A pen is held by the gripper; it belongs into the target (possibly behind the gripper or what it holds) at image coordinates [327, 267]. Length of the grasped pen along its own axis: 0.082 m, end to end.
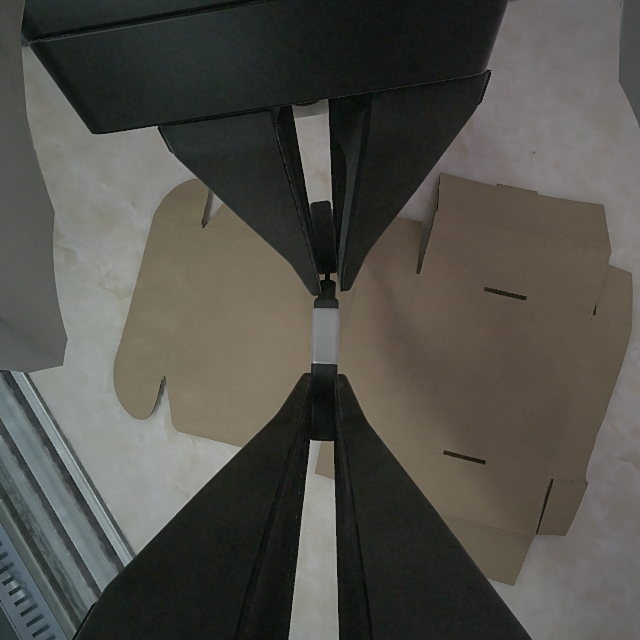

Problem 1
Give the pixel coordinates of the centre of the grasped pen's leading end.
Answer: (327, 271)
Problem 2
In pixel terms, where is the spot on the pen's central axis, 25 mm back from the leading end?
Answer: (326, 315)
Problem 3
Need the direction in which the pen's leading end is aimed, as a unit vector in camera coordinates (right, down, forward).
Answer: [0.04, -0.97, 0.24]
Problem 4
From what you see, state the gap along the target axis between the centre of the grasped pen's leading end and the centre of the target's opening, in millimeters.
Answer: 2.0
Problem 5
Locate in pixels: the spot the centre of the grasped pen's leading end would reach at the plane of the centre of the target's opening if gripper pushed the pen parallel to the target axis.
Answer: (327, 268)
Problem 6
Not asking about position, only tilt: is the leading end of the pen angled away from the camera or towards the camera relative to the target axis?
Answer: Towards
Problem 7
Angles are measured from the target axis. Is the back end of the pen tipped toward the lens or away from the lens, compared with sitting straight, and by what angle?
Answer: Away from the lens, 3.7°
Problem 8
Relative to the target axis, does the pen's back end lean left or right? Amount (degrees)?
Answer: 8.1° left
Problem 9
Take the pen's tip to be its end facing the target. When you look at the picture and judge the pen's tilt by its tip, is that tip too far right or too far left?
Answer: The tip is too far right.
